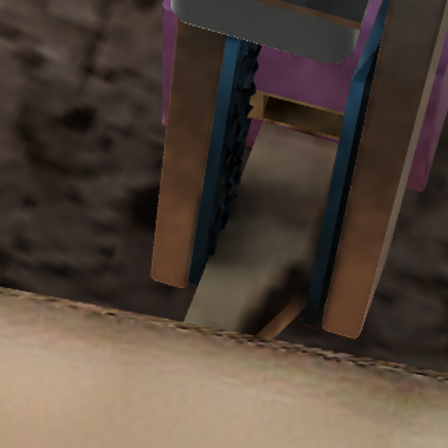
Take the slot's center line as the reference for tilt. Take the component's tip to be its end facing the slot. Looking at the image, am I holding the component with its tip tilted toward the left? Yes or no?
No
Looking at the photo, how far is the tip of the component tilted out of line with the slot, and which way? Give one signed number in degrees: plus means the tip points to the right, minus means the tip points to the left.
3°
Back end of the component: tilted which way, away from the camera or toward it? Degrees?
Toward the camera, 17°
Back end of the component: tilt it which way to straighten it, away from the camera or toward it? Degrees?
Away from the camera, 17°
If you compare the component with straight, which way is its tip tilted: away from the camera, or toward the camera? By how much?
Away from the camera, 17 degrees
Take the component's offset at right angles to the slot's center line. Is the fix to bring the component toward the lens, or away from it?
Toward the lens, 1 mm.
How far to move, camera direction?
1 mm toward the camera.
